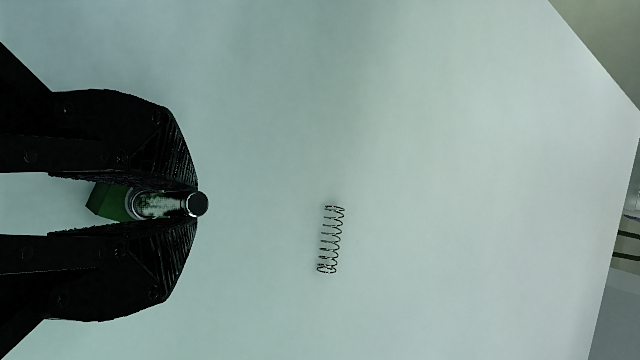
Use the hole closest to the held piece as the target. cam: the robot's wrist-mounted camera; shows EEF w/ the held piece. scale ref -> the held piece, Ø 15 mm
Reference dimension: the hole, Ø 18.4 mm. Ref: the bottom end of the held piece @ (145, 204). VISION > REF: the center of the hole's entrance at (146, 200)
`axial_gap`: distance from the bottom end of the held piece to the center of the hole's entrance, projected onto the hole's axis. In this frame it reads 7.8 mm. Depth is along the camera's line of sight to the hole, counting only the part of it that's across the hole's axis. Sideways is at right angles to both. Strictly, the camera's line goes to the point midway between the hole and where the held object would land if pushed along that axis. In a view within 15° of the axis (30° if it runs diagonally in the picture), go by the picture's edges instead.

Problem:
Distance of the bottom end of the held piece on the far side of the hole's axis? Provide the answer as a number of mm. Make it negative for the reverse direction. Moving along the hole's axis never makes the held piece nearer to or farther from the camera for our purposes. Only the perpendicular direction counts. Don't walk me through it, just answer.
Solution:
-2.5

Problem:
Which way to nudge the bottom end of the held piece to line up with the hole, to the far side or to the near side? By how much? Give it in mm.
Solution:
far side, 2.5 mm

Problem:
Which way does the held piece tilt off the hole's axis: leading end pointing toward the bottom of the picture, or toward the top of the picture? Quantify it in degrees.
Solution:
down, 10.1°

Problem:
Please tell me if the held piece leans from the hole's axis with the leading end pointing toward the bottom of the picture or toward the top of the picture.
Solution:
down
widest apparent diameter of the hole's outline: 38 px
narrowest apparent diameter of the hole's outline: 35 px
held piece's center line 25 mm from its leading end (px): (165, 204)
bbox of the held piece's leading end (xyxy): [129, 189, 160, 219]
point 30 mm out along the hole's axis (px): (167, 212)
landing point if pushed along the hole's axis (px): (140, 201)
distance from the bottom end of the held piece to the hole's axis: 3.2 mm
